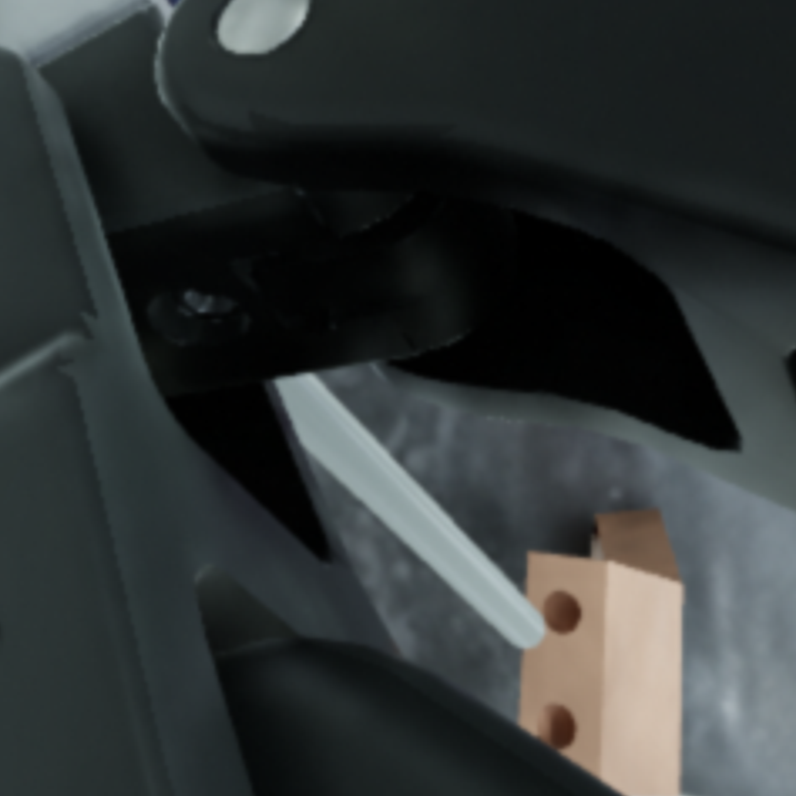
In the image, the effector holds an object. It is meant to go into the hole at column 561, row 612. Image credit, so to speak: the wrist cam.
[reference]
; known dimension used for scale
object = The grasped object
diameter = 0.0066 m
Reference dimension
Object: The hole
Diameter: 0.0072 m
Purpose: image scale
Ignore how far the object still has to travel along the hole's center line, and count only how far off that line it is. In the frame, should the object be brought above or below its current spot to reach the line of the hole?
Above
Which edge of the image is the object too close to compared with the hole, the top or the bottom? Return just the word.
bottom
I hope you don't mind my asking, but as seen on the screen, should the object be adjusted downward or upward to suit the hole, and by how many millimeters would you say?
Upward, 4 mm
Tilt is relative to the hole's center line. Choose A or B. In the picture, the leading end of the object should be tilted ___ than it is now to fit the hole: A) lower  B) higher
B
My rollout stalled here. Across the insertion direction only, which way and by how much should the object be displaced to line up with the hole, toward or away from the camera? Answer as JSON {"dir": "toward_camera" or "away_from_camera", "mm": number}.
{"dir": "away_from_camera", "mm": 6}
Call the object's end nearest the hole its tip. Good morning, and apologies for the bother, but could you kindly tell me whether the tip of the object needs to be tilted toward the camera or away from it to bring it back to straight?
Toward
